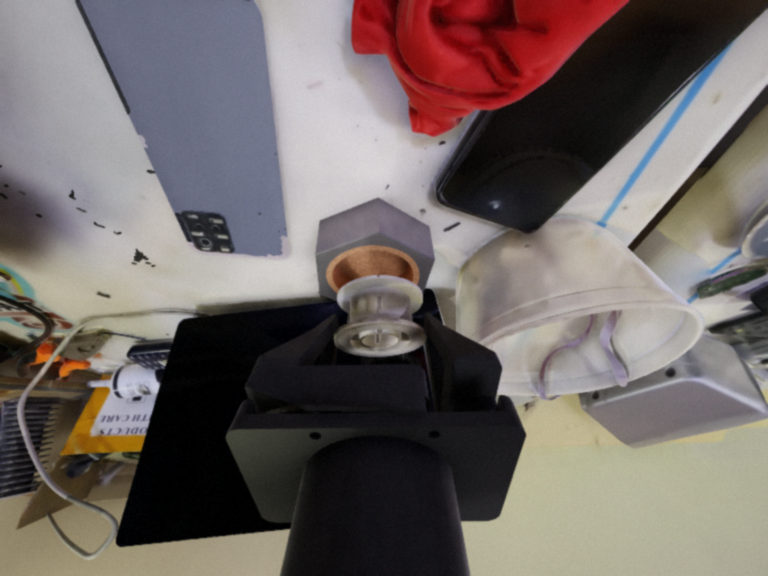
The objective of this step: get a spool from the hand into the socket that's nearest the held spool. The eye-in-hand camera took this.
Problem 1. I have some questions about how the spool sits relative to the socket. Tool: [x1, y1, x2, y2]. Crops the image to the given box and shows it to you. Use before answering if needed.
[240, 200, 440, 400]
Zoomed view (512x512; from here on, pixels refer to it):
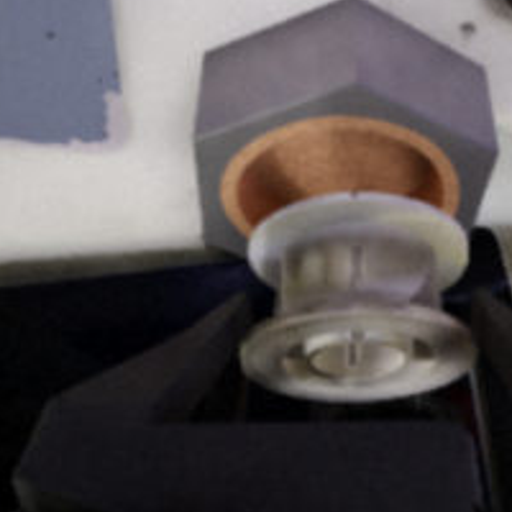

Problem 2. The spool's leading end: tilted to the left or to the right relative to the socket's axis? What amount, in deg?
right, 1.3°

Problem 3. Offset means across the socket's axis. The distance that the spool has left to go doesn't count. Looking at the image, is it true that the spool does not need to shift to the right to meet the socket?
Yes

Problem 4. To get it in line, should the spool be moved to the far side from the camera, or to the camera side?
To the far side from the camera, 3 mm.

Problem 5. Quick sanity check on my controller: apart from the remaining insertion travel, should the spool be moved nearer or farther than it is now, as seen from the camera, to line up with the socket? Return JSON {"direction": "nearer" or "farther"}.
{"direction": "farther"}

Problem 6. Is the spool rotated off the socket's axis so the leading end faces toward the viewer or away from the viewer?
toward

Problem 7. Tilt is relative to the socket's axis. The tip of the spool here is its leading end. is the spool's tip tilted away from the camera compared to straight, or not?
no

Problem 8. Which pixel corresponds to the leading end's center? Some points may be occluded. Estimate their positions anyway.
(360, 253)

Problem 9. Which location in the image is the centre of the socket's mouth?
(342, 201)

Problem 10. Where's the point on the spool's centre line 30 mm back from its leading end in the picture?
(360, 360)

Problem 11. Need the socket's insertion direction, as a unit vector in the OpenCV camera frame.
[-0.03, -0.80, 0.59]

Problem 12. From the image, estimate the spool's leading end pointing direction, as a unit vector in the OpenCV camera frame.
[-0.01, -0.85, 0.52]

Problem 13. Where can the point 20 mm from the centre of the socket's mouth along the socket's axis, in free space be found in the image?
(343, 261)

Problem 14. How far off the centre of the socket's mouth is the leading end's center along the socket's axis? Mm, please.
20 mm

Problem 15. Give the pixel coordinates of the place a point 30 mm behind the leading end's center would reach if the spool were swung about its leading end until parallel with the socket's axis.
(363, 356)
